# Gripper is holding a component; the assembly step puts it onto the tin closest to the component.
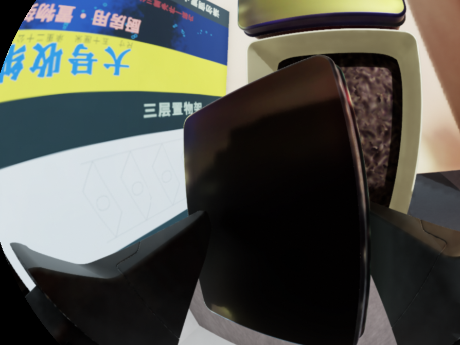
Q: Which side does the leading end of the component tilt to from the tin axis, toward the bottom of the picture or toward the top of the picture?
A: down

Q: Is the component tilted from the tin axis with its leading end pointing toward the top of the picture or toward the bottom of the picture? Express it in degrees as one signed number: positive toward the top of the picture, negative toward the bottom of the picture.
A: -15

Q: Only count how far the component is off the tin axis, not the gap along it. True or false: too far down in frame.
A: True

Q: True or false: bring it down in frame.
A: False

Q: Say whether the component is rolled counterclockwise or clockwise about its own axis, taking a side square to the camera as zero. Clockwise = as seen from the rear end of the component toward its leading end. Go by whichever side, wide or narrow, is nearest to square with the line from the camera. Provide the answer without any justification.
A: clockwise

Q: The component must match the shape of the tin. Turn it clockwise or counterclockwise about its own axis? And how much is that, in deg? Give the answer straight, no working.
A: 16° clockwise

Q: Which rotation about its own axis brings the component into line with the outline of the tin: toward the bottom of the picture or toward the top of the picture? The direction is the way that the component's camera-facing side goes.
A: down

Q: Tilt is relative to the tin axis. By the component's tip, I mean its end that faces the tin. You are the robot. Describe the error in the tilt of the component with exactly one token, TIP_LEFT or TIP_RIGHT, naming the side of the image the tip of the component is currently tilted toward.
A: TIP_RIGHT

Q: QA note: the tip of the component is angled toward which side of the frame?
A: Right

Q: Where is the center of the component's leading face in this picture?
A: (263,220)

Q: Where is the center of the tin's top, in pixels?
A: (328,154)

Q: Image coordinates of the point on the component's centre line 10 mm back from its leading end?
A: (249,225)

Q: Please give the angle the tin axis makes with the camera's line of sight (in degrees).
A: 14

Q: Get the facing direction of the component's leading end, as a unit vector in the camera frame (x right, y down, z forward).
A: [0.57, 0.07, 0.82]

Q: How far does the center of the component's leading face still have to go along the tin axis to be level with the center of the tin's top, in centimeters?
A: Hard to tell from nearly end-on: about 1.6 to 2.7 cm. A side view would settle it.

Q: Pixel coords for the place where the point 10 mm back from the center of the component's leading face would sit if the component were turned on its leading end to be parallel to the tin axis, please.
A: (252,231)

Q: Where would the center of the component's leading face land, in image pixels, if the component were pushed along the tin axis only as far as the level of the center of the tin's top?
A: (282,201)
